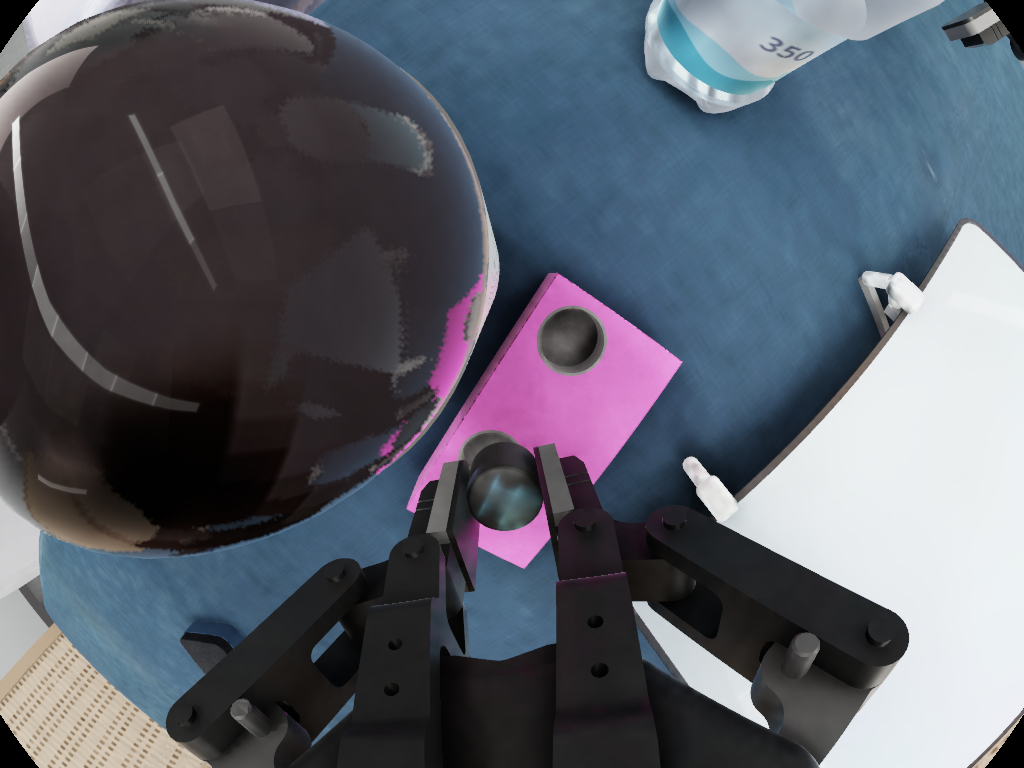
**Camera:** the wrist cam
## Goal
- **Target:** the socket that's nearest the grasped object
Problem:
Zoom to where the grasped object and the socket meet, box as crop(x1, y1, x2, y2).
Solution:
crop(440, 380, 590, 530)
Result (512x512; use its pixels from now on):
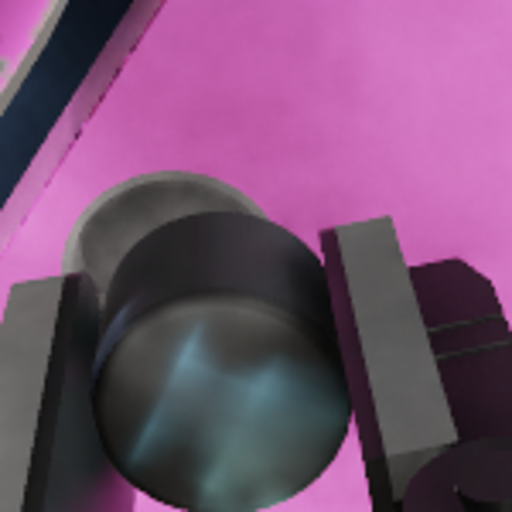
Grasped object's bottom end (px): (221, 318)
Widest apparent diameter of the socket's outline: 208 px
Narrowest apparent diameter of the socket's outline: 186 px
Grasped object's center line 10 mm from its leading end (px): (220, 368)
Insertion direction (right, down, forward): [-0.02, -0.26, 0.97]
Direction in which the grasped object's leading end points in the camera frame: [-0.02, -0.25, 0.97]
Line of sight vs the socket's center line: 25°
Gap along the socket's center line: 21.8 mm
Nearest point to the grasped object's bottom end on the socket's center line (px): (167, 371)
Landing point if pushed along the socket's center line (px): (220, 227)
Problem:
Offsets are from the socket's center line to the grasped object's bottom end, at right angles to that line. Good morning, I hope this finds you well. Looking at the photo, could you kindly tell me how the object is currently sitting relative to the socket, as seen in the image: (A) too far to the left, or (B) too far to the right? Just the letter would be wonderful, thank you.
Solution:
B
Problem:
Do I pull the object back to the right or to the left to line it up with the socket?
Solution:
left
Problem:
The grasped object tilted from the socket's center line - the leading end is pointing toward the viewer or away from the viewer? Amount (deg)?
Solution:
0°
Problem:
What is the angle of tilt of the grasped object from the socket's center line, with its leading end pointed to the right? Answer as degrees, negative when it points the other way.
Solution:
0
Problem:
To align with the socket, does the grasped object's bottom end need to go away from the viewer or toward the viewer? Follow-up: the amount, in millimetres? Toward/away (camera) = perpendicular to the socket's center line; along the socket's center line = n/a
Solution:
6.1 mm away
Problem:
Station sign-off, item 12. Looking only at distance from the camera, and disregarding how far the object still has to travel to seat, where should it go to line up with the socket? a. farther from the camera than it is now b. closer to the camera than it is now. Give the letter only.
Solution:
a
